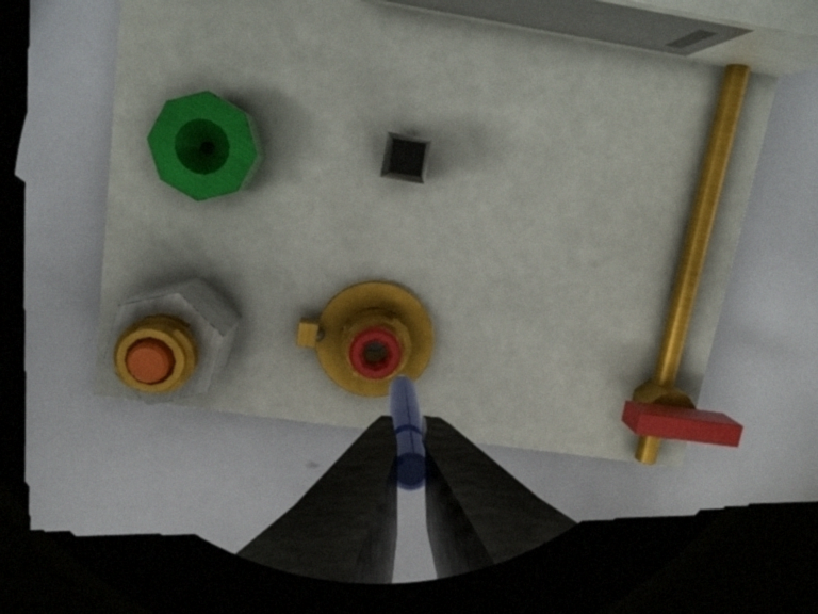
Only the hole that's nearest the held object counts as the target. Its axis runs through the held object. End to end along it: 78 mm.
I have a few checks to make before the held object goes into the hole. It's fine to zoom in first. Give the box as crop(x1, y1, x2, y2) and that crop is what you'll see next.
crop(350, 310, 470, 430)
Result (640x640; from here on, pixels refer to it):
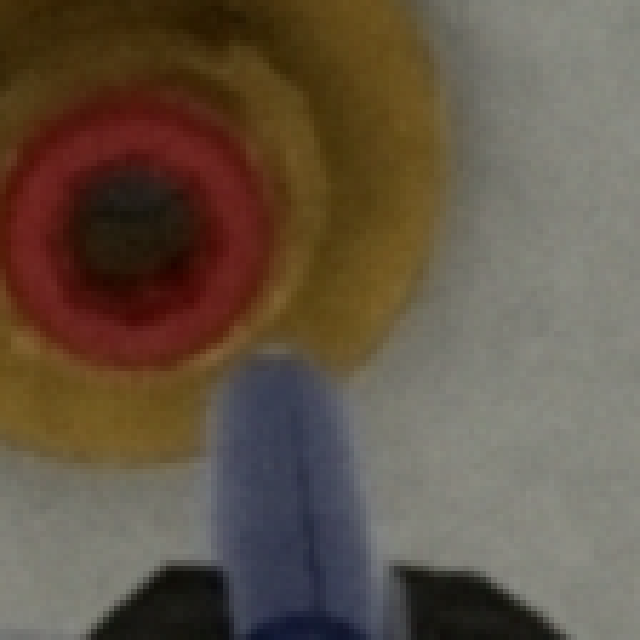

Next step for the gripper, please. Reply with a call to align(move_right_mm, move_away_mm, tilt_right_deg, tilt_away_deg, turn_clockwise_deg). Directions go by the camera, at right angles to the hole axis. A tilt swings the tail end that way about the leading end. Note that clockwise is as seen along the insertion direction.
align(-7.4, -1.7, 1, 5, 0)

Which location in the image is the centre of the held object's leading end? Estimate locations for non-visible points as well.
(273, 376)

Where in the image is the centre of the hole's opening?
(134, 240)

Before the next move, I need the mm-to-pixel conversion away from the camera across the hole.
15.1

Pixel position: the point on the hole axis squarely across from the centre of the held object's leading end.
(139, 361)

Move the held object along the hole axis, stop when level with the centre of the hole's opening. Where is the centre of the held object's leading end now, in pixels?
(253, 253)
